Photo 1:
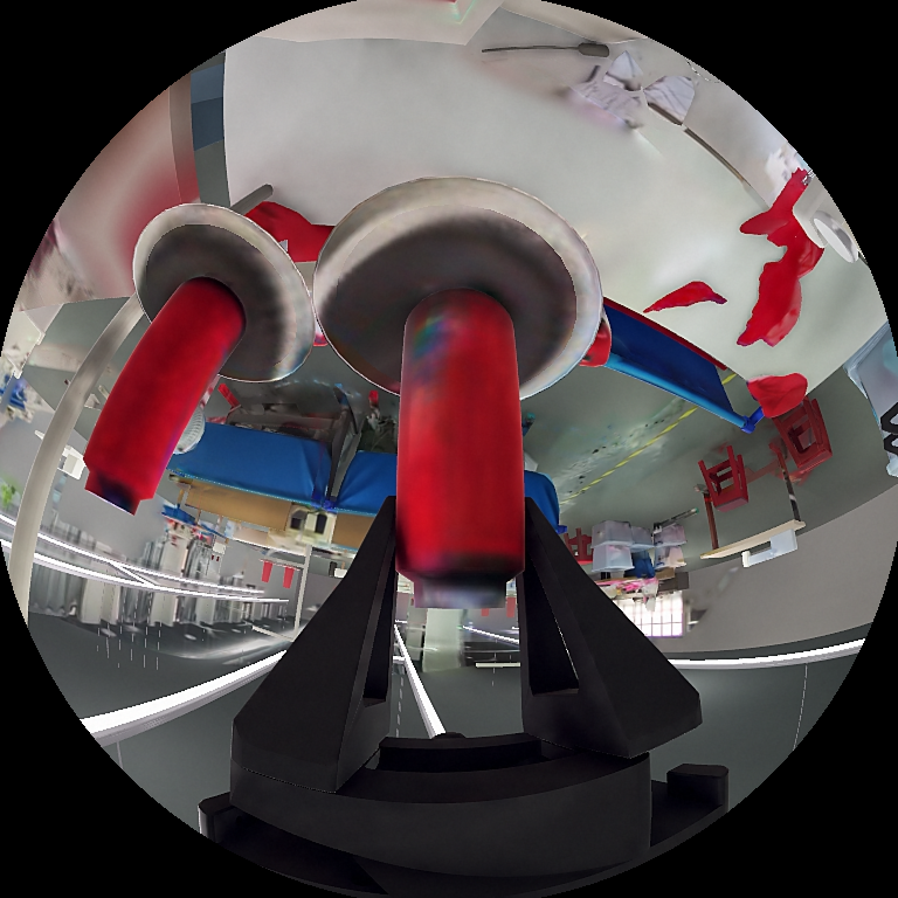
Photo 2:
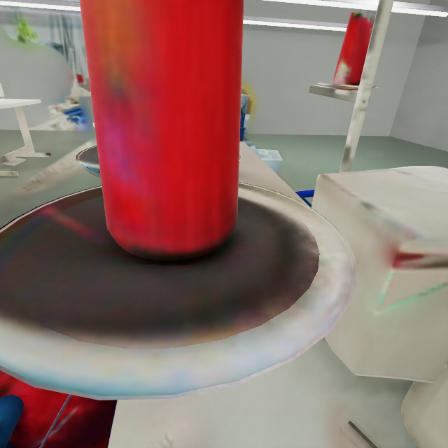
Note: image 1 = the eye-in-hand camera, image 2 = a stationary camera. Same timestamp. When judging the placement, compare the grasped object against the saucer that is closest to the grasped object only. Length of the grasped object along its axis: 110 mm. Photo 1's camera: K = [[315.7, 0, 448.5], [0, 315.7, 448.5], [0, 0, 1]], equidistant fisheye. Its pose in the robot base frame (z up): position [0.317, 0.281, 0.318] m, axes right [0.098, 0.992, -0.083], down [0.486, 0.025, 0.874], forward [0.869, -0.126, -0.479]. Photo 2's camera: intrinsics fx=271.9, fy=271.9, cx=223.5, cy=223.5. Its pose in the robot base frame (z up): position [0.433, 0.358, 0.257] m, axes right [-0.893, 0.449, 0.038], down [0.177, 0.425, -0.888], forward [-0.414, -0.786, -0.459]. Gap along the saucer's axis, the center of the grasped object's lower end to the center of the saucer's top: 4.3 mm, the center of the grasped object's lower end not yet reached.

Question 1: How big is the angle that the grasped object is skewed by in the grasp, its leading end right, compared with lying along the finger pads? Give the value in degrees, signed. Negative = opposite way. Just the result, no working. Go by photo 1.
1
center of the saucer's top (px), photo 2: [177, 230]
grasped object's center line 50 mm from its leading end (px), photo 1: [460, 423]
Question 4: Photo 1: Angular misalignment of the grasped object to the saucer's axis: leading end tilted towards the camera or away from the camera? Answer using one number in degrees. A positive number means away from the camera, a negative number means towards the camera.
0
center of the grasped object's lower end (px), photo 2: [174, 223]
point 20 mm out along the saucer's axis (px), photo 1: [450, 350]
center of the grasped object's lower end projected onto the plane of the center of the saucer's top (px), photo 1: [459, 323]
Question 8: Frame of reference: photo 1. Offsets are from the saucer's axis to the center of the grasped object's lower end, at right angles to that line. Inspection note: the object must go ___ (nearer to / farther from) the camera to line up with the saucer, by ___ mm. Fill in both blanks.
Nearer to, 1 mm
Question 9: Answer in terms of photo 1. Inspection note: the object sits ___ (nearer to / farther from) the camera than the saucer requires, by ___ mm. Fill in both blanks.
Farther from, 1 mm
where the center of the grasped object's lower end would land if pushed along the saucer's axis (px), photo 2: [175, 233]
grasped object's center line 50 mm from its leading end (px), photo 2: [168, 74]
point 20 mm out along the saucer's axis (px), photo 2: [174, 182]
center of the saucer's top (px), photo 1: [454, 320]
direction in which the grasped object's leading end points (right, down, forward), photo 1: [0.01, -0.88, 0.48]
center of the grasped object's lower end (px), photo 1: [459, 329]
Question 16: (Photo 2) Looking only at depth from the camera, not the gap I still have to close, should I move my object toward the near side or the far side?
Toward the far side.
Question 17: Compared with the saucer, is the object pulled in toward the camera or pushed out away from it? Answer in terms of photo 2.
Pulled in
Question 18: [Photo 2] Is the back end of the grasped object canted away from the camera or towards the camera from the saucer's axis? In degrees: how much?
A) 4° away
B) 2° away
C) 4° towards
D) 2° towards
C
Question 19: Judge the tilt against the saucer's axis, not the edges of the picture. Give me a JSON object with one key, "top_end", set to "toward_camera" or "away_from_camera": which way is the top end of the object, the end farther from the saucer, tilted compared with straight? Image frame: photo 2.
{"top_end": "toward_camera"}
